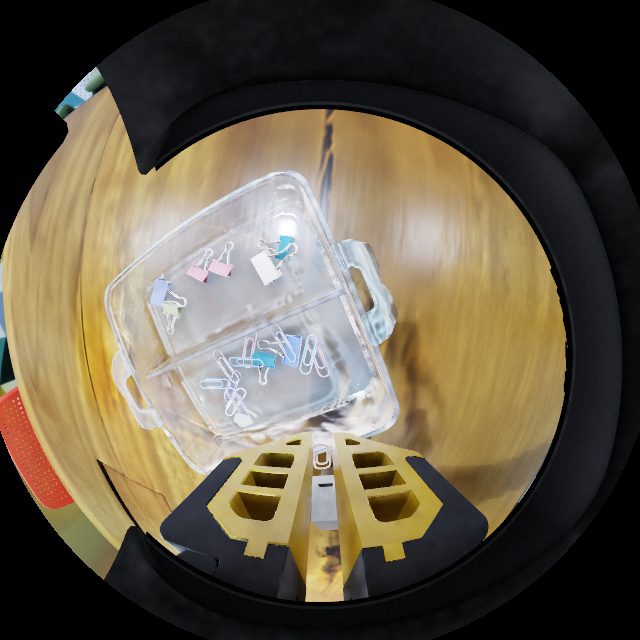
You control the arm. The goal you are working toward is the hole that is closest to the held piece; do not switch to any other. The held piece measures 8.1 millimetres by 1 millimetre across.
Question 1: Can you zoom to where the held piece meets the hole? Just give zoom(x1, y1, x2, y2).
zoom(260, 410, 360, 510)
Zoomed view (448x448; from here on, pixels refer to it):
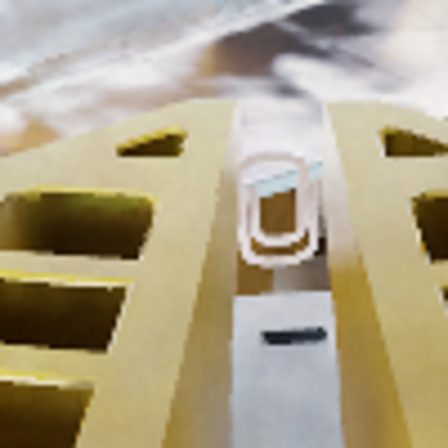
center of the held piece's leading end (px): (280, 262)
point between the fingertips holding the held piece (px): (276, 139)
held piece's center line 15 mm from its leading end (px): (278, 212)
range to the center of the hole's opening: 15.2 cm
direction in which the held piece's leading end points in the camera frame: [0.02, 0.83, 0.55]
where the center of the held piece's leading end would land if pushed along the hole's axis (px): (313, 352)
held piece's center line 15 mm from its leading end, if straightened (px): (259, 204)
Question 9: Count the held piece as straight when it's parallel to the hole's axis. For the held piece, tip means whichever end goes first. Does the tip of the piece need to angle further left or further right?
Further right
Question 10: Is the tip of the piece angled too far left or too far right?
Too far left
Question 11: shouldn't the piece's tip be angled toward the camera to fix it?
yes
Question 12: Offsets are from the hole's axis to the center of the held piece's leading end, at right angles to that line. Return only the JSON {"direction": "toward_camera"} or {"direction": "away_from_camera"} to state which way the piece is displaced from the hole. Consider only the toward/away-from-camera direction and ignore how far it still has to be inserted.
{"direction": "toward_camera"}
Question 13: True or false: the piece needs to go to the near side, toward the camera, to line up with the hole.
False
